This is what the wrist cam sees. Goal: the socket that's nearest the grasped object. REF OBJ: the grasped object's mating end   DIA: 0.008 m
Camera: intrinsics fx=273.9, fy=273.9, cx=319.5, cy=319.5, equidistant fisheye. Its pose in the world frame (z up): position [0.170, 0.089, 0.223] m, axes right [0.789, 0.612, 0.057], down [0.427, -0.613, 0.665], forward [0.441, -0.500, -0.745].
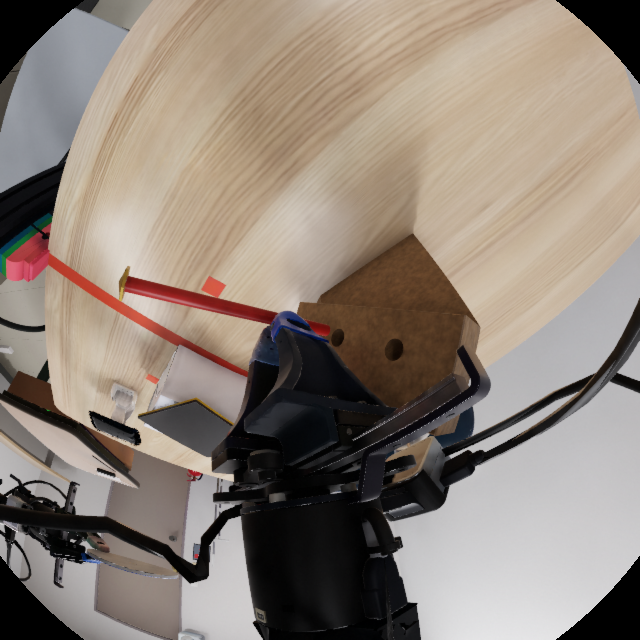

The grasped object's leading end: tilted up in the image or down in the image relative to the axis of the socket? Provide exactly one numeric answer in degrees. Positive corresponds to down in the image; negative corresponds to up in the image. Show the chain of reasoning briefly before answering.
Leading end at (328, 330)
50 mm back along its center line: (265, 316)
If it were straight, that would be at (266, 310)
The difference has a component of 5.9 px down in the image
At about 1.7 px/mm, that's 5.9 / 1.7 = 3.5 mm
Its rear end leans asin(3.5 / 50) = 4° that way, so its leading end points up in the image
Answer: -4
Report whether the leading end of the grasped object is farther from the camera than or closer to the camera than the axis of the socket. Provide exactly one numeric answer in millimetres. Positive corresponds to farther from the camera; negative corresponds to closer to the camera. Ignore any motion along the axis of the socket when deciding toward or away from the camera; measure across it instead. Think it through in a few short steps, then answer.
Leading end at (328, 330), socket at (337, 337)
Gap along the axis ≈ 7.7 mm
Pushed straight in, it lands at (336, 333)
Its miss has a component of 2.1 px farther from the camera
Scale that way ≈ 0.93 px/mm
Offset = 2.1 / 0.93 = 2.3 mm
Answer: 2.3
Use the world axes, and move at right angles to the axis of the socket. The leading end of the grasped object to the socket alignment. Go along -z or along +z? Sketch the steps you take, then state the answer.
Move down in the image ≈ 2.6 mm, along [0.15, -0.75, 0.64]
Move farther from the camera ≈ -2.3 mm, along [-0.17, -0.66, -0.73]
z: 2.6 × 0.64 + -2.3 × -0.73 = 3.3 mm
Answer: +z
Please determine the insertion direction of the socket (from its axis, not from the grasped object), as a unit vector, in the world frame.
[0.97, 0.00, -0.23]
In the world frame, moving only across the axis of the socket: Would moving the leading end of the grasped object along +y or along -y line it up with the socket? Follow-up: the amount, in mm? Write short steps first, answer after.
Move down in the image ≈ 2.6 mm, along [0.15, -0.75, 0.64]
Move farther from the camera ≈ -2.3 mm, along [-0.17, -0.66, -0.73]
y: 2.6 × -0.75 + -2.3 × -0.66 = -0.4 mm
Answer: 0.4 mm -y
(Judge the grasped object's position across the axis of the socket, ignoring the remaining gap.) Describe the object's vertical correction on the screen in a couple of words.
Move it down
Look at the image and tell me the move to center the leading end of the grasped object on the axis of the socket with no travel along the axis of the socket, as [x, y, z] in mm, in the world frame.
[0.8, -0.5, 3.4]
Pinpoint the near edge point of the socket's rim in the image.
(343, 339)
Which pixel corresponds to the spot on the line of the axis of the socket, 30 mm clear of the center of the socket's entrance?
(303, 327)
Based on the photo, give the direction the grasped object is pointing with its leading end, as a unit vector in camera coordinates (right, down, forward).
[0.76, 0.19, 0.62]
